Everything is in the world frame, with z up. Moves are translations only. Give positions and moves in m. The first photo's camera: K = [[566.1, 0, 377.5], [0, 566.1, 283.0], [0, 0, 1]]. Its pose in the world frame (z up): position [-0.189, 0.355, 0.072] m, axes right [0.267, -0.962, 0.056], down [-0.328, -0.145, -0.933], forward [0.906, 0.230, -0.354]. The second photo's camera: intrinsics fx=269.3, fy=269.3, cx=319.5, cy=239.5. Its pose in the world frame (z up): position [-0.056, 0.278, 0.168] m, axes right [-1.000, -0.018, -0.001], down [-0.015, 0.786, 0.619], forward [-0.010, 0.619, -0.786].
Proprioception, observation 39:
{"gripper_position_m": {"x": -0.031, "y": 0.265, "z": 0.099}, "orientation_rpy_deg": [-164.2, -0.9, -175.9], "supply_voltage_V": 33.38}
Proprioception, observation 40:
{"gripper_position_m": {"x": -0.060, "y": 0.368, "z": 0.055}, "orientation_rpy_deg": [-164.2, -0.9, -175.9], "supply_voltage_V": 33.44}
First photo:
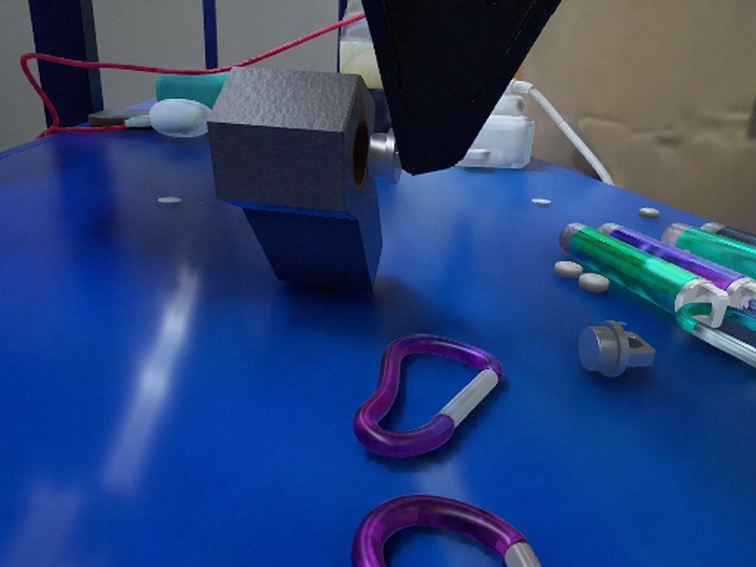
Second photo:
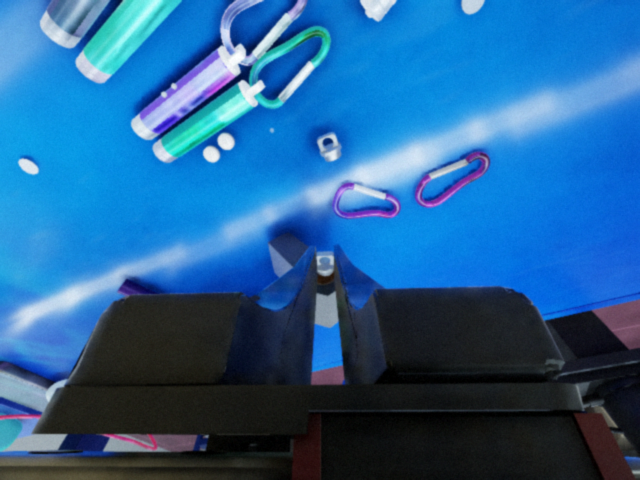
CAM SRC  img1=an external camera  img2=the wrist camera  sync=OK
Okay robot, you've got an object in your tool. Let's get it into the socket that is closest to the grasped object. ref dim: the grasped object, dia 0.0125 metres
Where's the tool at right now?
{"x": -0.060, "y": 0.368, "z": 0.055}
